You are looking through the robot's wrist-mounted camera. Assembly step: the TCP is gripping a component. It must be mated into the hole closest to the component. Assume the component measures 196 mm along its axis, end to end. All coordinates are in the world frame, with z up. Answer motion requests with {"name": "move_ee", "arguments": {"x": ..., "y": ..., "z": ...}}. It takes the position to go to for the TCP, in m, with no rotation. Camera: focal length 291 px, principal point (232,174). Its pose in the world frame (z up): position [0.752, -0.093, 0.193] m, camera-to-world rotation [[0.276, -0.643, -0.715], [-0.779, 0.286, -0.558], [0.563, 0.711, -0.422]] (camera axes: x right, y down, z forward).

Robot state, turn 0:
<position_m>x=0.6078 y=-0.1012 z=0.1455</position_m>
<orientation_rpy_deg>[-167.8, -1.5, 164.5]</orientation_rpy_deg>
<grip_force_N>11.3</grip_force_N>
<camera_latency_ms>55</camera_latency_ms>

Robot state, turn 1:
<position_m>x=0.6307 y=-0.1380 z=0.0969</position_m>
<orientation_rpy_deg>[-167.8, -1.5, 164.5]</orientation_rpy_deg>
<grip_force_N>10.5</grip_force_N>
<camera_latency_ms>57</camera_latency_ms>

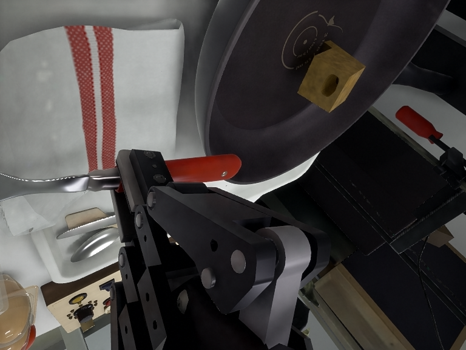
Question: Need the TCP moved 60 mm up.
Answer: {"name": "move_ee", "arguments": {"x": 0.6307, "y": -0.1380, "z": 0.1569}}

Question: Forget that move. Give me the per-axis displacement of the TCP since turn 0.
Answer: x=0.0229 y=-0.0368 z=-0.0486

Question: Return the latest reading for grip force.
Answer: 10.5 N

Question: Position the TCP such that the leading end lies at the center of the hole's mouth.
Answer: {"name": "move_ee", "arguments": {"x": 0.6473, "y": -0.2835, "z": 0.0538}}
